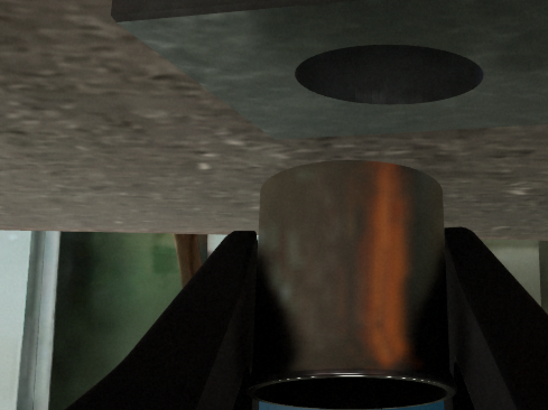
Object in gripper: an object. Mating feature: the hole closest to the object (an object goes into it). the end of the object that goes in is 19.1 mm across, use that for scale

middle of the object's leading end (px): [351, 192]
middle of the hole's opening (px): [389, 77]
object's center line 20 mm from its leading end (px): [351, 390]
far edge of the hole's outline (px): [387, 104]
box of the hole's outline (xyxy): [295, 44, 483, 104]
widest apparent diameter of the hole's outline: 188 px
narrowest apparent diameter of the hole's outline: 60 px
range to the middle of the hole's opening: 11.4 cm
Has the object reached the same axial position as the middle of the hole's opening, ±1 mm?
no
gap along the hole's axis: 13.8 mm
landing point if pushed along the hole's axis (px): [354, 68]
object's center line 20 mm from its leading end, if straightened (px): [347, 392]
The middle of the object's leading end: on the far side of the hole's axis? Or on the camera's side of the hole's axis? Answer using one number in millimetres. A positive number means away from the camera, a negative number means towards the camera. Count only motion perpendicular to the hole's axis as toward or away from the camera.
-2.9
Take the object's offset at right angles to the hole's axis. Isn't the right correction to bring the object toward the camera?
No
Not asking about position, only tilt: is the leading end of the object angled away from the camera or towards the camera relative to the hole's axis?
away
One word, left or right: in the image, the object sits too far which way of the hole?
left
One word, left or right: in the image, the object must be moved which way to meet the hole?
right
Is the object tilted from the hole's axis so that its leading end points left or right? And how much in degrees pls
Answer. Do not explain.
left, 1°
